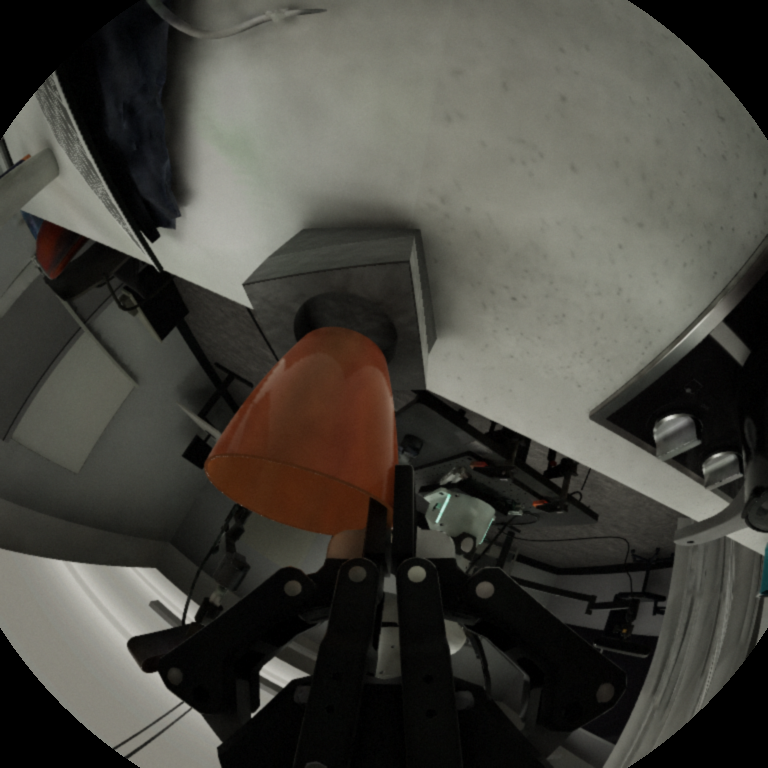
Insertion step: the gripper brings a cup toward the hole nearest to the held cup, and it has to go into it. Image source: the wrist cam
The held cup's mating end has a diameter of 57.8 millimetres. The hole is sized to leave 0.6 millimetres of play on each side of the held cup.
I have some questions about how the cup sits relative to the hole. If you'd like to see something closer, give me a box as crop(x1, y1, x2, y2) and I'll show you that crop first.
crop(160, 230, 490, 560)
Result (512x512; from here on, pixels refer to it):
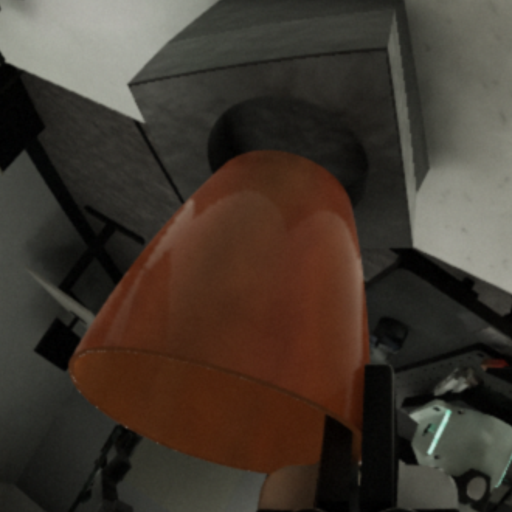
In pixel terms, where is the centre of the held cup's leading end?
x=281, y=205
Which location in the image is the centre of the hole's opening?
x=285, y=167
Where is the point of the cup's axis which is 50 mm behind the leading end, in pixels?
x=241, y=330
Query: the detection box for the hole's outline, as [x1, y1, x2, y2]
[207, 95, 368, 226]
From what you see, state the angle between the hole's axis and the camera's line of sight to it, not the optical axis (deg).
42 degrees
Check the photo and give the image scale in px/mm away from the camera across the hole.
2.1
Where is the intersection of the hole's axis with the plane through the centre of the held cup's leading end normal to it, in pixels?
x=276, y=193
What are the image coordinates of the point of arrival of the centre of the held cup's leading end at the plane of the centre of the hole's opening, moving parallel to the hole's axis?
x=290, y=179
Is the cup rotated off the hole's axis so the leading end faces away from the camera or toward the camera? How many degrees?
0 degrees
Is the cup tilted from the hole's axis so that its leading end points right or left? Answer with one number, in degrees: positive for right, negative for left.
0
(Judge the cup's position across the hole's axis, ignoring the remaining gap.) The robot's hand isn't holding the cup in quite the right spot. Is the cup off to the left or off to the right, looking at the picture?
It's off to the right.
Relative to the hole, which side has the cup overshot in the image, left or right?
Right
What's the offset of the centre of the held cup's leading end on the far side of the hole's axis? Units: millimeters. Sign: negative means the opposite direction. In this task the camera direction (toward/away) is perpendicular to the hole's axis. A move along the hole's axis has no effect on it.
4.7
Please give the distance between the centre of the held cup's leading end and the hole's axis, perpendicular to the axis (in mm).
5.6 mm
